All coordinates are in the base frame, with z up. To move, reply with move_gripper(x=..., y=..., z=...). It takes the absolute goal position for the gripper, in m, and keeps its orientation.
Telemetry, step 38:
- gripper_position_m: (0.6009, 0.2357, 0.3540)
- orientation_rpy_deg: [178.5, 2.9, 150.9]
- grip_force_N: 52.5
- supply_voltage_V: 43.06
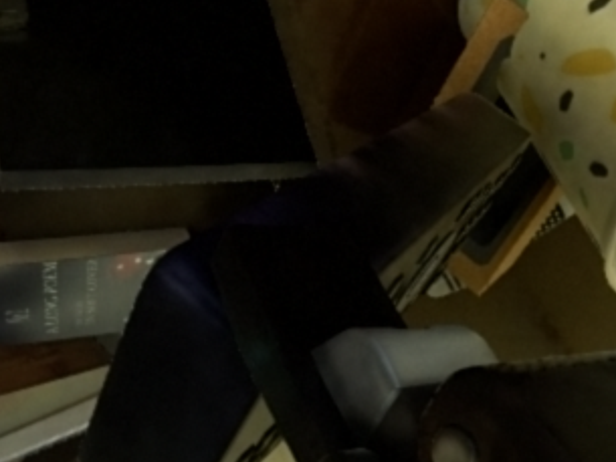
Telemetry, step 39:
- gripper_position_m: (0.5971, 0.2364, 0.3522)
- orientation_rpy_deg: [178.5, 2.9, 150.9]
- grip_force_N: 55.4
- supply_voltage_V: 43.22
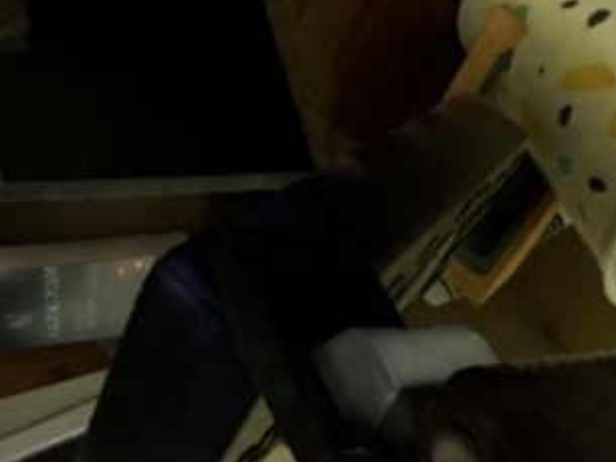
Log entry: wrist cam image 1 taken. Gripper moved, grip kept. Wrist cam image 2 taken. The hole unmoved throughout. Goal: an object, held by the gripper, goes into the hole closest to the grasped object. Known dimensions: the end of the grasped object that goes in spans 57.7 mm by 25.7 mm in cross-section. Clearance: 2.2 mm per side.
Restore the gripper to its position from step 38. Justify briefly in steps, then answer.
Now at (0.5971, 0.2364, 0.3522)
Move by (0.0038, -0.0007, 0.0018)
x: 0.5971 + 0.0038 = 0.6009
y: 0.2364 - 0.0007 = 0.2357
z: 0.3522 + 0.0018 = 0.3540
Answer: move_gripper(x=0.6009, y=0.2357, z=0.3540)
